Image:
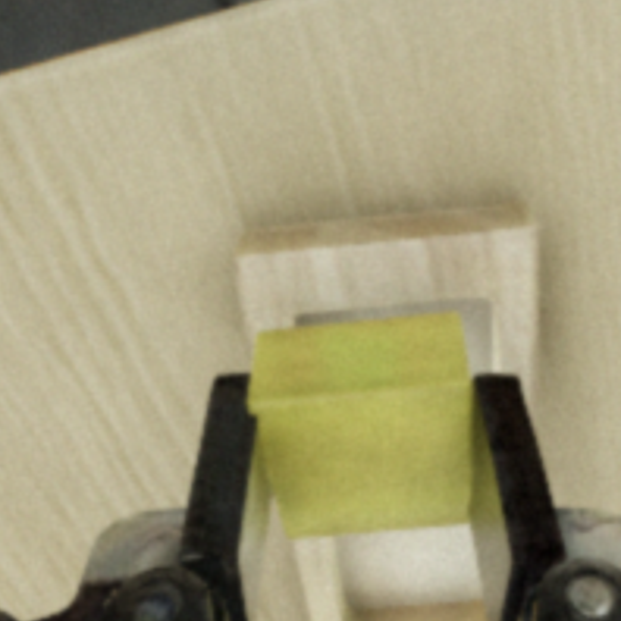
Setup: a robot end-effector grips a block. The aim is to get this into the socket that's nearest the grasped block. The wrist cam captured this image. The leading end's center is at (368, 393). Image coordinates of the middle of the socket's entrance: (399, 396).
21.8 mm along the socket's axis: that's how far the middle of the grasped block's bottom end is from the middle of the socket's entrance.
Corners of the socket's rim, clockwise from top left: (282, 316), (500, 295), (502, 466), (312, 483)
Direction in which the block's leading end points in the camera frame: [-0.02, -0.71, 0.71]
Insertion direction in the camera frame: [-0.01, -0.57, 0.82]
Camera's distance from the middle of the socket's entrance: 16.1 cm
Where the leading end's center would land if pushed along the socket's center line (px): (367, 333)
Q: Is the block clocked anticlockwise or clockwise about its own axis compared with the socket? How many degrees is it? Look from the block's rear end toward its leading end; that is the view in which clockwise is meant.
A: Anticlockwise, 0.9 deg
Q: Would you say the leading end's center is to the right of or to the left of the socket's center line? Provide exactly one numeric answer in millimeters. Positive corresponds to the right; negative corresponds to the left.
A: -5.5
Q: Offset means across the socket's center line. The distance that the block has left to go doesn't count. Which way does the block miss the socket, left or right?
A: left
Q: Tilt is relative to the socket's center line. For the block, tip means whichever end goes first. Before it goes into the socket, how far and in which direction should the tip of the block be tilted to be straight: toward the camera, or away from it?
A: 10.4° away from the camera
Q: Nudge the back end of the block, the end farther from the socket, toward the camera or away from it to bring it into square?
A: Toward the camera
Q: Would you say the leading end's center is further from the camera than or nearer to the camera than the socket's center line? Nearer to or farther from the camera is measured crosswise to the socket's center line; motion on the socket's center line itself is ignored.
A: Nearer
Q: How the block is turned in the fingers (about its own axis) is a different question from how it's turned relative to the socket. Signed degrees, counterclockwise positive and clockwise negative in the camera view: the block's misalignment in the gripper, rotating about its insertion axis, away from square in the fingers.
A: 6.6°
